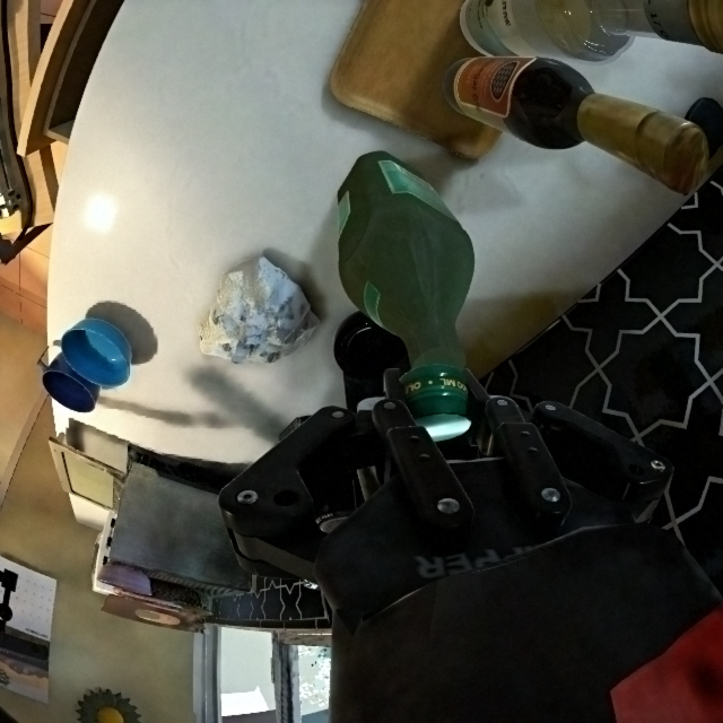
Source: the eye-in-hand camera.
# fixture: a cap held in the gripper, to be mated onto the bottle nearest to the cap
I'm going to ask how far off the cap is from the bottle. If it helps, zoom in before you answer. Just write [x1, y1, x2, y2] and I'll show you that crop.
[350, 320, 500, 470]
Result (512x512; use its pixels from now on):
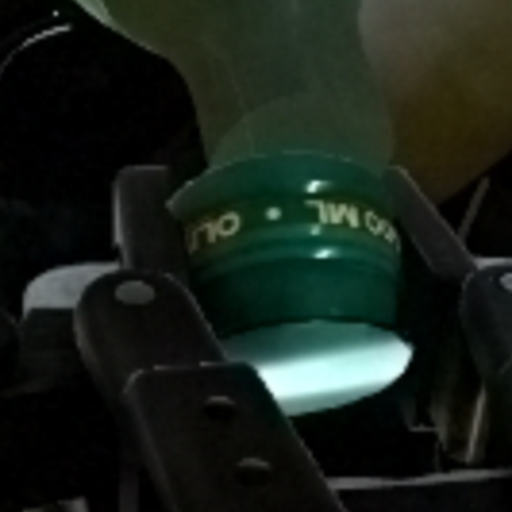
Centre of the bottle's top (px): (303, 159)
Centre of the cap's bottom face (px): (275, 212)
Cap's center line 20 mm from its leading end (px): (292, 349)
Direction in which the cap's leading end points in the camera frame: [0.00, -0.82, 0.57]
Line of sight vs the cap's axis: 60°
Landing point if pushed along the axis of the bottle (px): (269, 186)
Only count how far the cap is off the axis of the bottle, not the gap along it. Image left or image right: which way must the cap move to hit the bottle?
Image right
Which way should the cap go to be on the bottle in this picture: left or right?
right
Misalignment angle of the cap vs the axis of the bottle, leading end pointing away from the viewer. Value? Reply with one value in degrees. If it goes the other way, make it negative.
-8
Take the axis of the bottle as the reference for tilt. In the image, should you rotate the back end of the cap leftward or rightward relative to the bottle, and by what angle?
Rightward, 6°
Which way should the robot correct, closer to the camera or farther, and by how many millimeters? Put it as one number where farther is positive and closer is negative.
-3.6 mm
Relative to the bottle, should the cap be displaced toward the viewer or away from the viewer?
Toward the viewer
